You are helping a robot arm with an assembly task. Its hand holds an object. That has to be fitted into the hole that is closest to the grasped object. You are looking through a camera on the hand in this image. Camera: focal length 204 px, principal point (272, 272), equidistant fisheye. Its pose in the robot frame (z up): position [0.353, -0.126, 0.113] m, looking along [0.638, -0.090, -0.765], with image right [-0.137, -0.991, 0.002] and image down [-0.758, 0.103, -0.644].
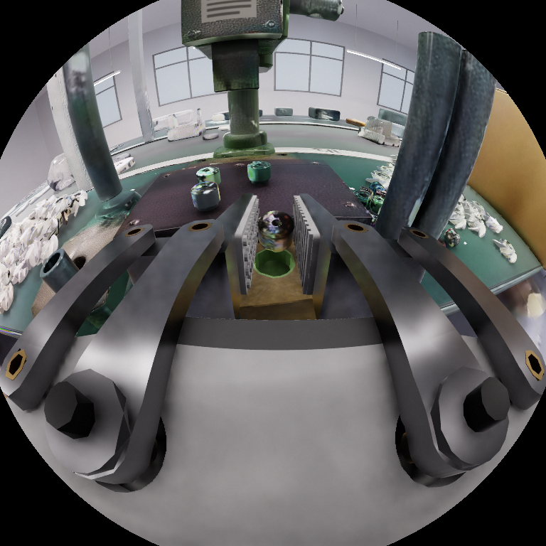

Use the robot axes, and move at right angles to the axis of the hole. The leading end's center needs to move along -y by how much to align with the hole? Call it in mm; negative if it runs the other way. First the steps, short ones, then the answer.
Move right ≈ -0.9 mm, along [-0.15, -0.99, 0.00]
Move farther from the camera ≈ -10.5 mm, along [0.99, -0.15, 0.00]
y: -0.9 × -0.99 + -10.5 × -0.15 = 2.5 mm
Answer: -2.5
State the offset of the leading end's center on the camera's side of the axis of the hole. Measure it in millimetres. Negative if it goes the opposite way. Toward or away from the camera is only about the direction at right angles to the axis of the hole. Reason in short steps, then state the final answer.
Leading end at (275, 242), hole at (273, 261)
Gap along the axis ≈ 4.2 mm
Pushed straight in, it lands at (275, 248)
Its miss has a component of 13.3 px farther from the camera
Scale that way ≈ 1.26 px/mm
Offset = 13.3 / 1.26 = 10.6 mm
Answer: -10.6
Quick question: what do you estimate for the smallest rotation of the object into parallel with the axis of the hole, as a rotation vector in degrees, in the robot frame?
[2, 12, 0]
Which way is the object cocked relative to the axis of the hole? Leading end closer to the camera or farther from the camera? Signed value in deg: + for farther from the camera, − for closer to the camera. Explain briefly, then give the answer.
Leading end at (275, 242)
10 mm back along its center line: (276, 231)
If it were straight, that would be at (276, 228)
The difference has a component of 2.4 px closer to the camera
At about 1.16 px/mm, that's 2.4 / 1.16 = 2.1 mm
Its back end leans asin(2.1 / 10) = 12° that way, so its leading end points farther from the camera
Answer: +12
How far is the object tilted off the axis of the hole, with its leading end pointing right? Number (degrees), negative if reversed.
0
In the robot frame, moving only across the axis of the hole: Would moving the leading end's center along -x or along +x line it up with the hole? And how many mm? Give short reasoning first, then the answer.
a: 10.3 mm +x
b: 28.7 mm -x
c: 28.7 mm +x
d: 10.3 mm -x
Move right ≈ -0.9 mm, along [-0.15, -0.99, 0.00]
Move farther from the camera ≈ -10.5 mm, along [0.99, -0.15, 0.00]
x: -0.9 × -0.15 + -10.5 × 0.99 = -10.3 mm
Answer: d
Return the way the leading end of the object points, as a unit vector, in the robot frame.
[0.20, -0.03, -0.98]
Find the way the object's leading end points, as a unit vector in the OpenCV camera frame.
[0.00, 0.47, 0.88]
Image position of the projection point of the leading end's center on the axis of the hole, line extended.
(274, 255)
